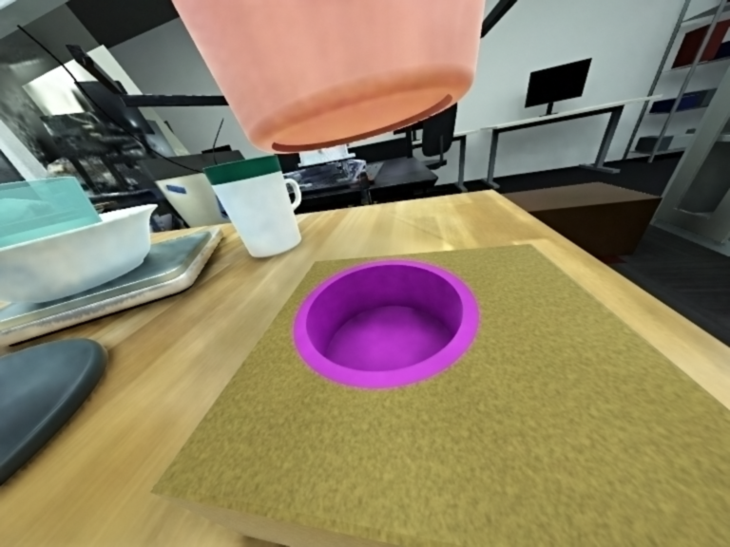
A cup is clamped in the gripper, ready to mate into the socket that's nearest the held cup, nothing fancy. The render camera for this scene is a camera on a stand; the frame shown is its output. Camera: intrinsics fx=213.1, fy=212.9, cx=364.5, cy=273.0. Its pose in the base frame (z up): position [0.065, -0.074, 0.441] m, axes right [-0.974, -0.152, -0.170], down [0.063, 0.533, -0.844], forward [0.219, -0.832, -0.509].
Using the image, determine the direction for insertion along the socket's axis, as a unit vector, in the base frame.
[0.00, 0.00, -1.00]

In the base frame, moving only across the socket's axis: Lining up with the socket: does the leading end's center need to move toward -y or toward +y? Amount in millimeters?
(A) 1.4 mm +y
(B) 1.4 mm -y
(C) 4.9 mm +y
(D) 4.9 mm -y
D

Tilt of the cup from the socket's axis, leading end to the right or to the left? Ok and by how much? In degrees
Right, 3 degrees

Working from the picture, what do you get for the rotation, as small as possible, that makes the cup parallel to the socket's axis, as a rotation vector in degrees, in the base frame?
[-4, -4, 0]

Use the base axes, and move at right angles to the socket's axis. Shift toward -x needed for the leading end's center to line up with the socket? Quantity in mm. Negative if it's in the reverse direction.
-2.9

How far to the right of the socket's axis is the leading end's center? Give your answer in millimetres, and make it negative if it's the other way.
2.0

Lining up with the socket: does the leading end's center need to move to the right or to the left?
Left

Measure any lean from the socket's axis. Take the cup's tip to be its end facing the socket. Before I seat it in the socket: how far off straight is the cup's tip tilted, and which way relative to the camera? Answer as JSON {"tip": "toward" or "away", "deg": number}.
{"tip": "toward", "deg": 5}

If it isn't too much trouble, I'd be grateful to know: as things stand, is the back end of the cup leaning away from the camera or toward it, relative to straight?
Away

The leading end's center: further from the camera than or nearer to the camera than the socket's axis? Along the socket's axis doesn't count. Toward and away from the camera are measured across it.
Nearer

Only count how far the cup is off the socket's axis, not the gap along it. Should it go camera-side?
No.
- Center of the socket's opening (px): (380, 302)
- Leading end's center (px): (359, 129)
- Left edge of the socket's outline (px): (307, 313)
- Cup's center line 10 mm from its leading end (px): (348, 73)
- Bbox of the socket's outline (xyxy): [306, 264, 463, 371]
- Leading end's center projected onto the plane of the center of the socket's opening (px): (387, 311)
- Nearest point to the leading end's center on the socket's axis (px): (351, 132)
